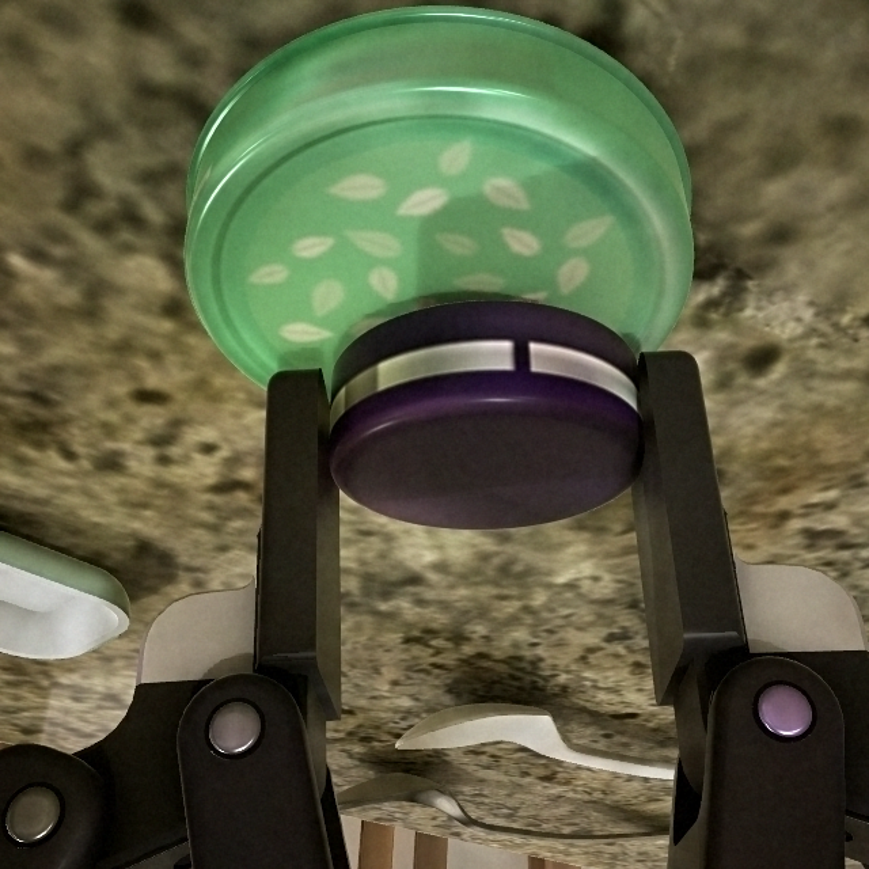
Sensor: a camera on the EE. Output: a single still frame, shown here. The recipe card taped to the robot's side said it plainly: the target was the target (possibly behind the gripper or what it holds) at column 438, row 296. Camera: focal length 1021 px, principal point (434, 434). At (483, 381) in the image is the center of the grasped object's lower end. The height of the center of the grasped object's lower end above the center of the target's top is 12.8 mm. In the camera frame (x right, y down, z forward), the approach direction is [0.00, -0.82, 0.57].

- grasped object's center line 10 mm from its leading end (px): (486, 451)
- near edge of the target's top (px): (430, 80)
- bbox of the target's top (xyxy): [185, 84, 695, 436]
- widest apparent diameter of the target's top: 511 px
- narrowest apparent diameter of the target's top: 353 px
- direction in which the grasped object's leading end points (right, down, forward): [-0.01, -0.90, 0.43]
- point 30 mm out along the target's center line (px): (438, 484)
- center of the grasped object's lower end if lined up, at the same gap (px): (438, 370)
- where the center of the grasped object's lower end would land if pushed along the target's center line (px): (481, 307)

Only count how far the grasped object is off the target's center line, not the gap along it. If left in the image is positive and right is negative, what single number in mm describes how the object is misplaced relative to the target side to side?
-5.8 mm

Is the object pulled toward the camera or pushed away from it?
pushed

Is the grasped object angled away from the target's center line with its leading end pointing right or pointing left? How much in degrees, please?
0 deg

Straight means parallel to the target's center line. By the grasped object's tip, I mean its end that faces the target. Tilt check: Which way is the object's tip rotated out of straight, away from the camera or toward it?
The tip is rotated 9° toward the camera.

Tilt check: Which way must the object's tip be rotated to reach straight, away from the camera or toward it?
The tip must be rotated 9° away from the camera.
